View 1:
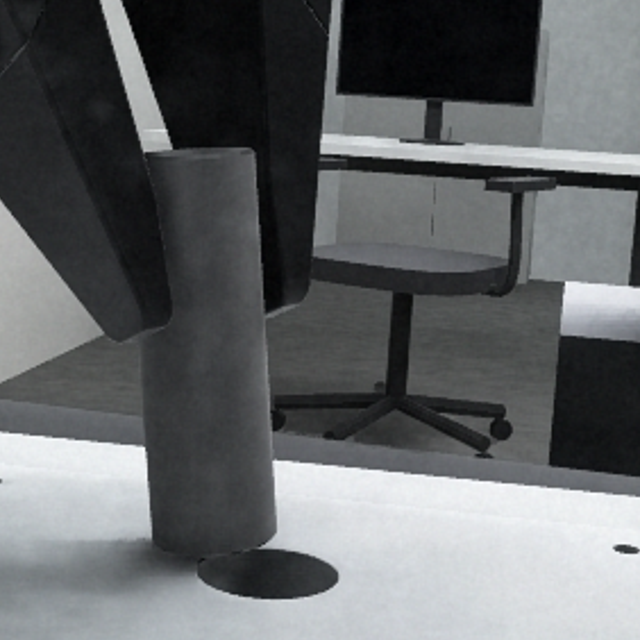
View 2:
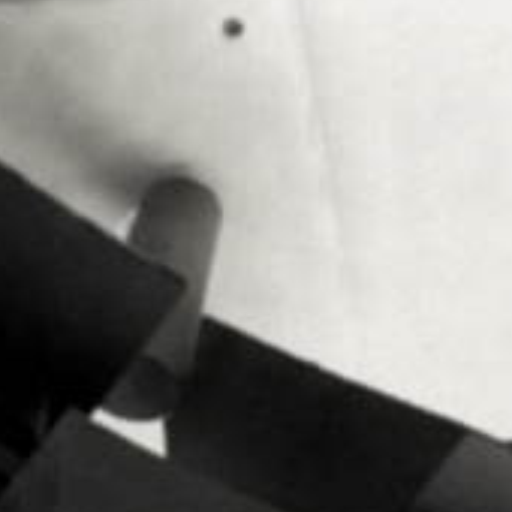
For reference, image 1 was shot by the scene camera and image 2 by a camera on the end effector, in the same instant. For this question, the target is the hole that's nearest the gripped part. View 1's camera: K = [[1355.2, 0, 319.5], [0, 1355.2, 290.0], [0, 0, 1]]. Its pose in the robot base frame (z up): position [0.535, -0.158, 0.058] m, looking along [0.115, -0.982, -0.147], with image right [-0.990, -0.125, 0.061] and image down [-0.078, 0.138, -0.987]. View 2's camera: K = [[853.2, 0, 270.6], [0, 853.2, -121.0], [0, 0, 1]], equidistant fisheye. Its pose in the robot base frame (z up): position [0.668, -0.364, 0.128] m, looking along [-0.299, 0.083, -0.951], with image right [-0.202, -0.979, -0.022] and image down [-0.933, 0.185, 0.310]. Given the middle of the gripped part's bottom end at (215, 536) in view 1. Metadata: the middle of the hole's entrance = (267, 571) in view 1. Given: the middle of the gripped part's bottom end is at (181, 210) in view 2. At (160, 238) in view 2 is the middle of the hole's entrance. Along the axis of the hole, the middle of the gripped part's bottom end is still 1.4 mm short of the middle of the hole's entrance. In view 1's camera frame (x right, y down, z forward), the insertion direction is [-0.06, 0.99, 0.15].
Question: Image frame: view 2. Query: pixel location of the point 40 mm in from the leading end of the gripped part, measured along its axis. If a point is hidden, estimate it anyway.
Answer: (140, 349)
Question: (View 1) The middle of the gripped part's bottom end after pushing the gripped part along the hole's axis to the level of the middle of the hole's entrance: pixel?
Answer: (214, 547)
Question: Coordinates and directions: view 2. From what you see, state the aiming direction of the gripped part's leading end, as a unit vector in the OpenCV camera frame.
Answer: [0.07, -0.21, 0.98]
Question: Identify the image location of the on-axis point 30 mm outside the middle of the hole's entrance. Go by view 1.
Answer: (281, 331)
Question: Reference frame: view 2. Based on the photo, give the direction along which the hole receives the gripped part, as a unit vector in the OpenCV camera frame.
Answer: [0.02, -0.31, 0.95]
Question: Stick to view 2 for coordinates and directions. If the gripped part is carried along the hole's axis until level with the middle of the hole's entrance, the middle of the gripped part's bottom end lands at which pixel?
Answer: (182, 205)
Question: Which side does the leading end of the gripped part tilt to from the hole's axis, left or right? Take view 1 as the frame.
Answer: right
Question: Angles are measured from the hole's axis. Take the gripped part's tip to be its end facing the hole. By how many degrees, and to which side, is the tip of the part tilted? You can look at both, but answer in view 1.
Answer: 7° to the right
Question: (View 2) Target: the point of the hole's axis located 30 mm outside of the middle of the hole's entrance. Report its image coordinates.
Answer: (139, 349)
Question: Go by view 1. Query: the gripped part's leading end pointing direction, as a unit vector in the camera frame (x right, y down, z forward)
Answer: [0.05, 0.99, 0.16]
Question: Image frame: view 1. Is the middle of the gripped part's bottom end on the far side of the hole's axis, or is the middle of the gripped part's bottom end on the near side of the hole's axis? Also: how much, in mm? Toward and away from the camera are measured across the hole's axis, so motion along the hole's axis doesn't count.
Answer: far side, 8.0 mm
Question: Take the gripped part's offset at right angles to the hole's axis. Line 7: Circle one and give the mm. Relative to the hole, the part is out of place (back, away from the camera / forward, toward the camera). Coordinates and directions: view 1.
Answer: Back, away from the camera, 8.0 mm
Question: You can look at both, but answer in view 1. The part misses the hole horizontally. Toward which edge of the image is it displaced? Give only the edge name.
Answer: left
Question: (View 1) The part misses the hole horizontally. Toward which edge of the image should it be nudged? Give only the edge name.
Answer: right
